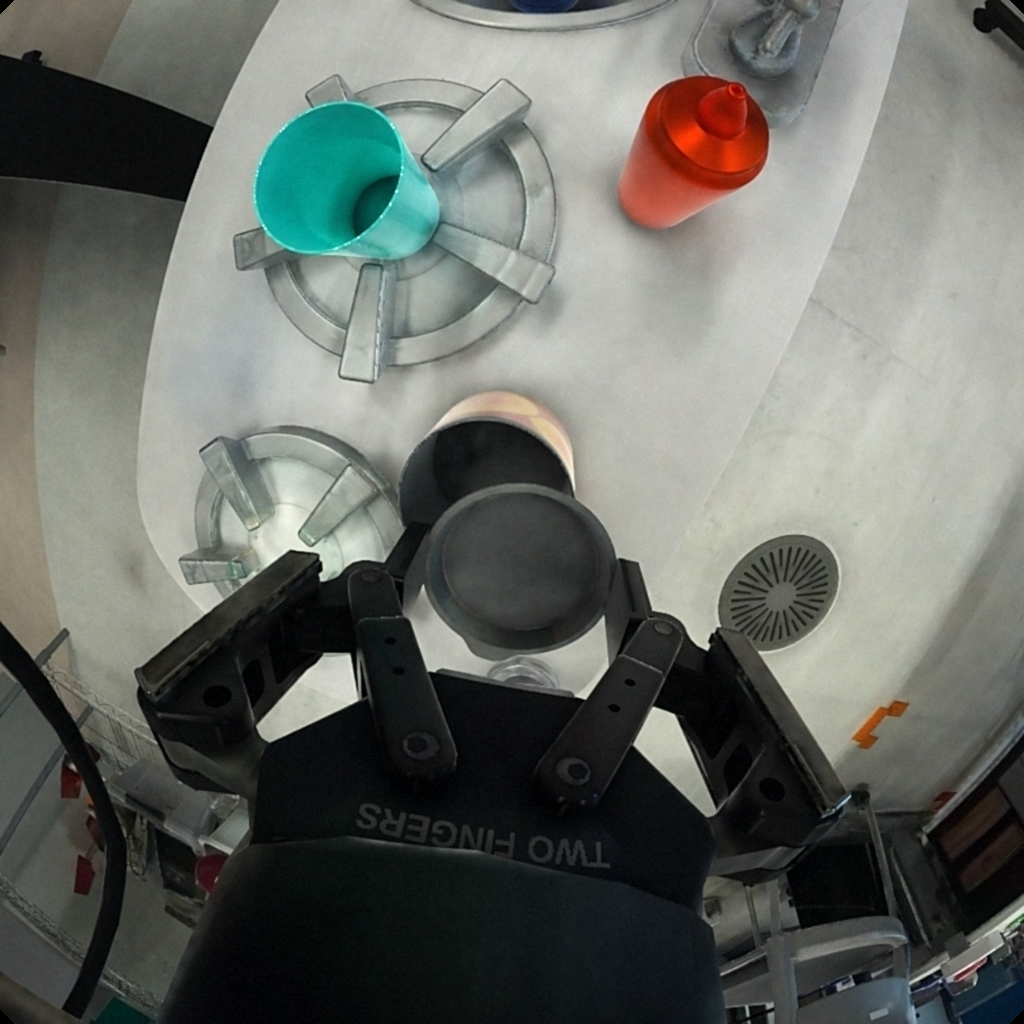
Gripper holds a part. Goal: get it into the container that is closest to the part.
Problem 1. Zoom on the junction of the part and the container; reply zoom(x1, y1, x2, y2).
zoom(310, 290, 760, 740)
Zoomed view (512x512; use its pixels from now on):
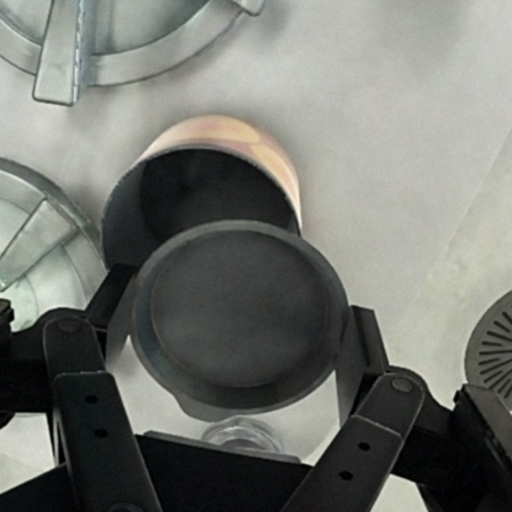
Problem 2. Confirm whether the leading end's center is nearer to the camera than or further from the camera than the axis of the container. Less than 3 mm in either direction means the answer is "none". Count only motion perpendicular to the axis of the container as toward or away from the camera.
further
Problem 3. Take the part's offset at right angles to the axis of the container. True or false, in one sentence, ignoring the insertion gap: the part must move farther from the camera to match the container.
False, it must not move farther from the camera.
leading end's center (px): (238, 312)
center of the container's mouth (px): (198, 246)
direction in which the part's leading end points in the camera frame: [0.06, -0.38, 0.92]
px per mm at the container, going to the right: 3.3
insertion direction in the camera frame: [0.08, -0.38, 0.92]
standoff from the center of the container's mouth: 5.7 mm
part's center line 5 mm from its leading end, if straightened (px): (237, 320)
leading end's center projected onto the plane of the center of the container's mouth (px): (240, 304)
